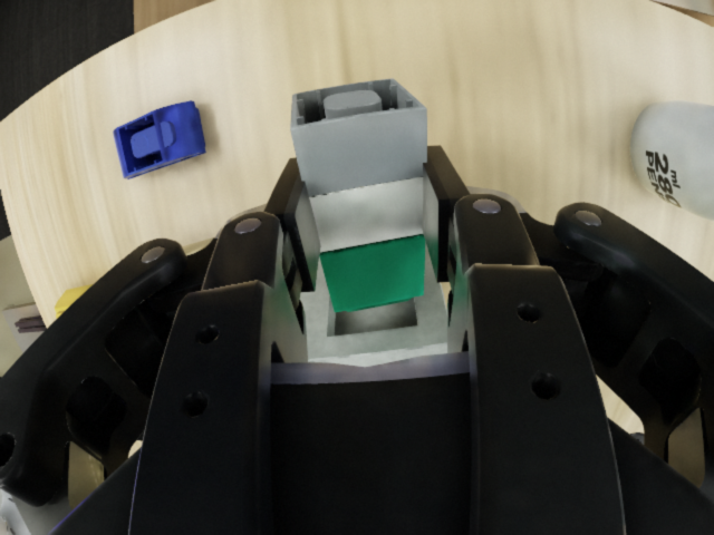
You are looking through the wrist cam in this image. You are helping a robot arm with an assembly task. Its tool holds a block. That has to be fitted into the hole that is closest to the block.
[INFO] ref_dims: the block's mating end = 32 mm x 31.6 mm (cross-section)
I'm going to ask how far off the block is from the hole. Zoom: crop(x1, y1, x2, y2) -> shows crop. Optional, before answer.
crop(220, 10, 580, 370)
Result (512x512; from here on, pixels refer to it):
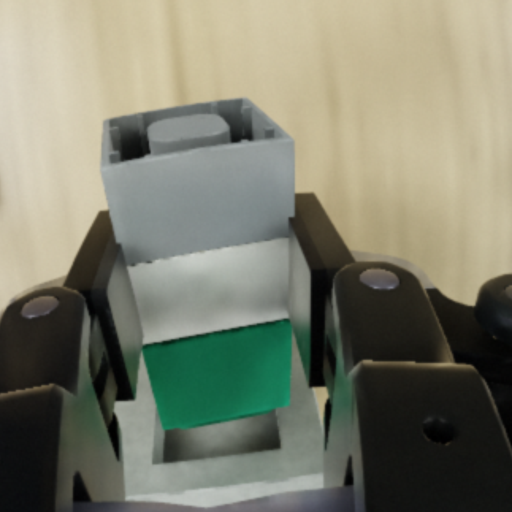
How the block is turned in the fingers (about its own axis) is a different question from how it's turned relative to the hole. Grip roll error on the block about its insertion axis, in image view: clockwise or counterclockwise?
counterclockwise
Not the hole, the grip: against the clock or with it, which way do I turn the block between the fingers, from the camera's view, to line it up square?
with
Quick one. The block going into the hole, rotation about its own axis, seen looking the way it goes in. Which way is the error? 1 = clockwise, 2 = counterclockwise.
2
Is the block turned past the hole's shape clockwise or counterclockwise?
counterclockwise
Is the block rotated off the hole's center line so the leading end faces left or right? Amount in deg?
Left, 5°
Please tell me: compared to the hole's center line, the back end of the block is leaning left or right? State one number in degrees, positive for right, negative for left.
5
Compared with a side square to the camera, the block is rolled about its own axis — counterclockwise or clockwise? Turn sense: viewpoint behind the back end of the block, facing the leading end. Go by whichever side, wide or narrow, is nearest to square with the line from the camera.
Counterclockwise
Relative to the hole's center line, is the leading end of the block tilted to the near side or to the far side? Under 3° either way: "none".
none
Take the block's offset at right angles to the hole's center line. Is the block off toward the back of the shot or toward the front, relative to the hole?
Toward the front
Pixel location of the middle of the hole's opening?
[214, 407]
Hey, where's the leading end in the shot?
[217, 385]
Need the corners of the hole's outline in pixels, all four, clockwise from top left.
[157, 373], [268, 356], [282, 448], [152, 464]
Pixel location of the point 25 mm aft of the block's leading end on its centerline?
[209, 313]
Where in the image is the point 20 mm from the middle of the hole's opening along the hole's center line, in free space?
[201, 358]
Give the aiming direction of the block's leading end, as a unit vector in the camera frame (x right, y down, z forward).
[0.11, 0.71, 0.70]
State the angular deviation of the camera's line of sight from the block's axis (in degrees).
43°
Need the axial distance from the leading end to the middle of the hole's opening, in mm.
11 mm
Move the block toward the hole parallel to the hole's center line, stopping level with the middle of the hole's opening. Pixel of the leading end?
[223, 410]
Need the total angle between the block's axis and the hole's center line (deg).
5°
